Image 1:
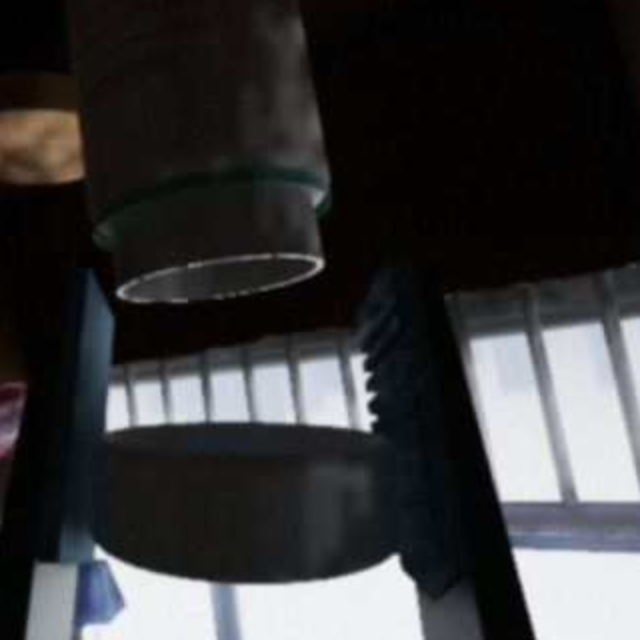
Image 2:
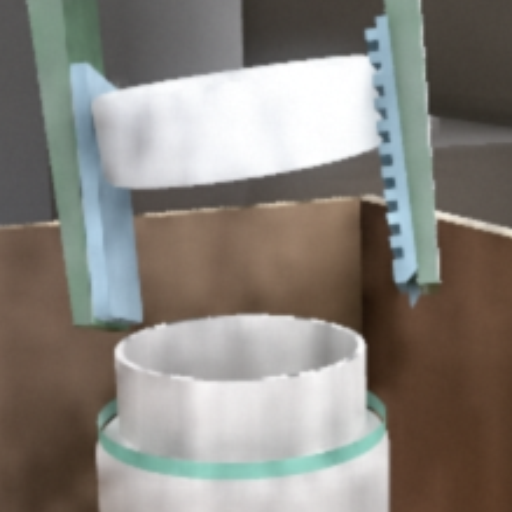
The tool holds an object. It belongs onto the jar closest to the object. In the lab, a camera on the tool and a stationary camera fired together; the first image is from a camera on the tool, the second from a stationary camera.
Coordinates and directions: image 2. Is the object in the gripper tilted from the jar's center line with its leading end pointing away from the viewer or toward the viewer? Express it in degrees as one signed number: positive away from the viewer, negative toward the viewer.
-1
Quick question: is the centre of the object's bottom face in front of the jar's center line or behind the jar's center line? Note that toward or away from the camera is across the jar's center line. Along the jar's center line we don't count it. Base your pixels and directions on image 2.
behind
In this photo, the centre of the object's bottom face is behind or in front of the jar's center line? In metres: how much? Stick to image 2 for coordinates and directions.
0.016 m behind
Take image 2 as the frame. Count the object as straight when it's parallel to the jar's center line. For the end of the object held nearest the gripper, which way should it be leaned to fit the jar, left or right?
right
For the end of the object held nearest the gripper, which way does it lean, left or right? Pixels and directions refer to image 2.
left
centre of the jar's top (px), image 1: (219, 282)
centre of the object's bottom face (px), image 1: (240, 434)
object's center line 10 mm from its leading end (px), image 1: (241, 494)
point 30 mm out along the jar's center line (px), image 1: (240, 427)
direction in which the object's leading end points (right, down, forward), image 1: [0.00, -0.99, 0.13]
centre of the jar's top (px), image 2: (240, 344)
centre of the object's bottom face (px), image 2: (245, 162)
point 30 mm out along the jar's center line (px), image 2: (236, 171)
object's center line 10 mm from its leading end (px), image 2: (237, 107)
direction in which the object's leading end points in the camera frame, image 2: [0.14, 0.97, 0.22]
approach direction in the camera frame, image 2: [0.01, 0.97, 0.22]
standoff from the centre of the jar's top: 0.029 m
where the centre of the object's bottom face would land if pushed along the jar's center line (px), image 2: (250, 321)
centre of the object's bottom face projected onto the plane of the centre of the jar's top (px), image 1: (216, 266)
